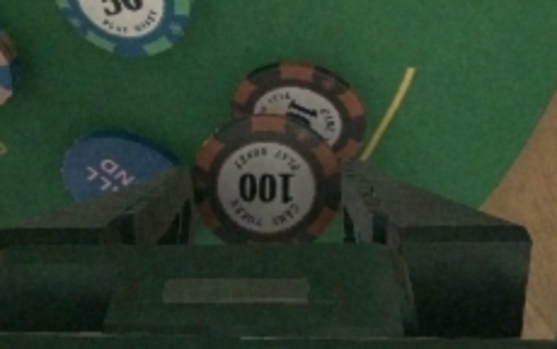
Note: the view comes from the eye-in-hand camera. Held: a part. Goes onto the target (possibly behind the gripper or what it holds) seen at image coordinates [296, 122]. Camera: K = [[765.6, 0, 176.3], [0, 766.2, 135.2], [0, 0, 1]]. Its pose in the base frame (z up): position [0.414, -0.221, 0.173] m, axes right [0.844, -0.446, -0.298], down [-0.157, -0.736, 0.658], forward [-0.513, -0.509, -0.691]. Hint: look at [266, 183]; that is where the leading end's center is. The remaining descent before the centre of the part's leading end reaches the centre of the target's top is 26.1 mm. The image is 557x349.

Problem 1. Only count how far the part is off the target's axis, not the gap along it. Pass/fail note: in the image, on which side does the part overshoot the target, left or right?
Left
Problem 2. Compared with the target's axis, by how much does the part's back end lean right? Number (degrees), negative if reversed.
5
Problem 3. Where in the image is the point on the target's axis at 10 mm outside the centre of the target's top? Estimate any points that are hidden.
[289, 145]
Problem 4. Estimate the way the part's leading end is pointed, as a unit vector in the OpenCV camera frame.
[0.14, -0.30, 0.94]
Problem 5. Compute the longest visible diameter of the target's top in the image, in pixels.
139
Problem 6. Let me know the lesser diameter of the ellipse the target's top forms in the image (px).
101
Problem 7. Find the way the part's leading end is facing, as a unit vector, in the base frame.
[-0.32, -0.32, -0.89]
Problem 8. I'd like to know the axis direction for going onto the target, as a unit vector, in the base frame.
[0.00, 0.00, -1.00]
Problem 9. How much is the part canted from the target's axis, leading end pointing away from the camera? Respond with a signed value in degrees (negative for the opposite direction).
26
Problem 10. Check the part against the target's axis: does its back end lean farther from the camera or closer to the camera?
closer
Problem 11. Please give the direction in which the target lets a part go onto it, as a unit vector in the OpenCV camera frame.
[0.30, -0.66, 0.69]
